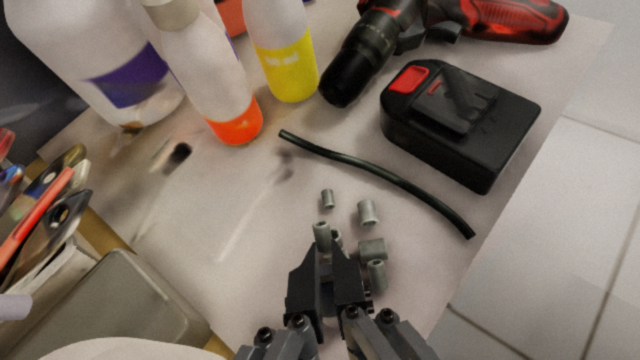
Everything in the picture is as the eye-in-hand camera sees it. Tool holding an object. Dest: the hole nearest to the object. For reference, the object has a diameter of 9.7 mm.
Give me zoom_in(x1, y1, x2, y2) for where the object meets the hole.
zoom_in(280, 200, 380, 300)
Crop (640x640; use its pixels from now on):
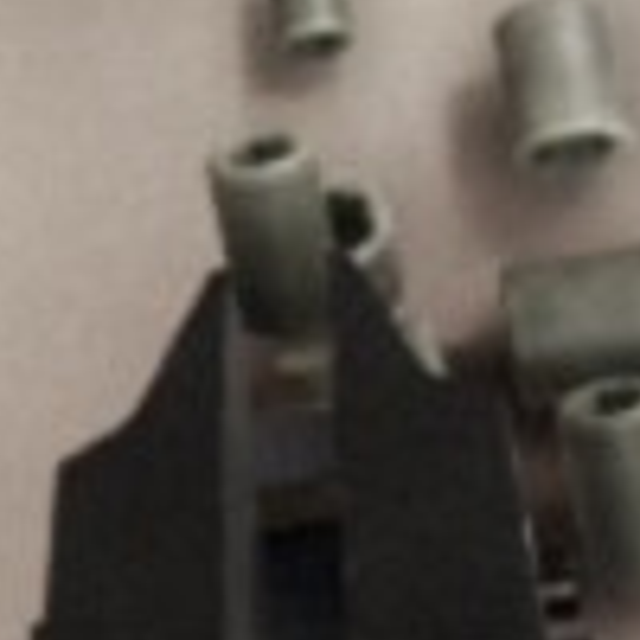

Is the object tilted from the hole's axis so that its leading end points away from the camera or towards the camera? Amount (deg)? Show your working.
If it were straight, the object would be seen about 63° from end-on
It's seen about 61° from end-on
Its rear end leans 63 - 61 = 2° towards the camera, so its leading end points away from the camera
=> Away, 2°

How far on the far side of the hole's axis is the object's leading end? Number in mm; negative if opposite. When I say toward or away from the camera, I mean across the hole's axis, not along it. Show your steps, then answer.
Leading end at (291, 313), hole at (291, 443)
Gap along the axis ≈ 7.9 mm
Pushed straight in, it lands at (308, 390)
Its miss has a component of 48.1 px away from the camera
Scale that way ≈ 5.65 px/mm
Offset = 48.1 / 5.65 = 8.5 mm
=> 8.5

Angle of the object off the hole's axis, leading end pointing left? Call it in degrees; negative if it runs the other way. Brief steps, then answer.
Leading end at (291, 313)
10 mm back along its center line: (271, 215)
If it were straight, that would be at (270, 213)
The difference has a component of 1.2 px right
At about 11.23 px/mm, that's 1.2 / 11.23 = 0.1 mm
Its rear end leans asin(0.1 / 10) = 1° that way, so its leading end points left
=> 1

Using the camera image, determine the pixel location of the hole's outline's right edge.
(359, 428)

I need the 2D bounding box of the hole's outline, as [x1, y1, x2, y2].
[222, 406, 359, 483]

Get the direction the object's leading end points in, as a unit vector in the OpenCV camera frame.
[0.18, 0.93, 0.31]

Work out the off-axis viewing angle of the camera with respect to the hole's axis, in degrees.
60°

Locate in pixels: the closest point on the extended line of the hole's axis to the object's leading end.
(273, 364)
